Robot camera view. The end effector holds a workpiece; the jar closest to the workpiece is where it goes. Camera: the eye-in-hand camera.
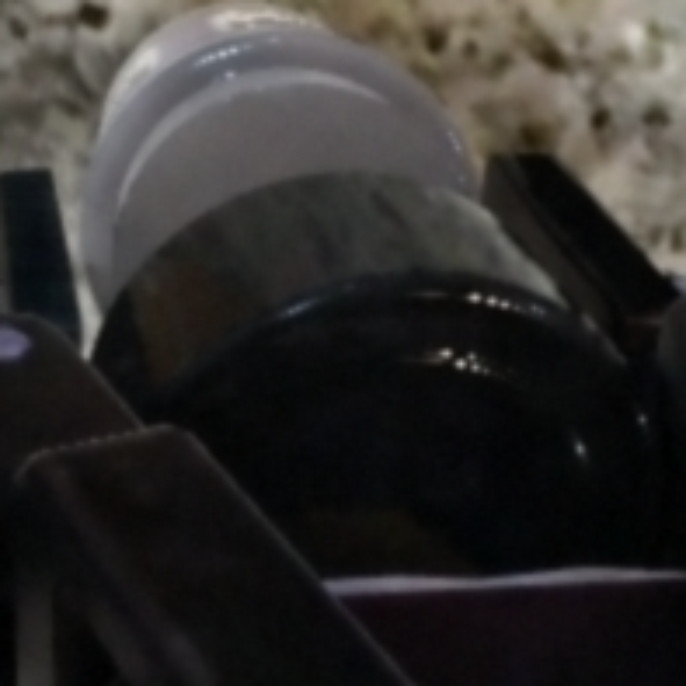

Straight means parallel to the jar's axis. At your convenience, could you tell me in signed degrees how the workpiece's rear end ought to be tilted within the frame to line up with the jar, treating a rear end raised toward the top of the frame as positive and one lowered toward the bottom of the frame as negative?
+13°

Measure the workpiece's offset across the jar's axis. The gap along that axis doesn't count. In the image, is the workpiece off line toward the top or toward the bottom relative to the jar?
Toward the bottom

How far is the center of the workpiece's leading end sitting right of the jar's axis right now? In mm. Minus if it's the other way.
0.7

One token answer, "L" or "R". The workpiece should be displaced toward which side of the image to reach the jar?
L

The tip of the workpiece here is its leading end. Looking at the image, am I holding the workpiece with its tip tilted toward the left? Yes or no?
Yes

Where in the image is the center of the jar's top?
x=295, y=266

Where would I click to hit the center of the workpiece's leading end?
x=324, y=398

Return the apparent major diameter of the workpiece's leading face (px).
495

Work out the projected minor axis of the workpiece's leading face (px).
416

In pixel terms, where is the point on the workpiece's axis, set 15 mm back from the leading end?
x=367, y=487

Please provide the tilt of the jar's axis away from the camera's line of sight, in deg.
13

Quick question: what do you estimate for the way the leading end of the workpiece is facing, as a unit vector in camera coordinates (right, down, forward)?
[-0.05, -0.41, 0.91]

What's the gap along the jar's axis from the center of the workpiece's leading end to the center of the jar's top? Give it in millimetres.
Unclear when looking along the axis: probably 17 to 35 mm. A side view would help.

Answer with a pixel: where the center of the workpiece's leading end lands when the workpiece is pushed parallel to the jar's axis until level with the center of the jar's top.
x=299, y=333
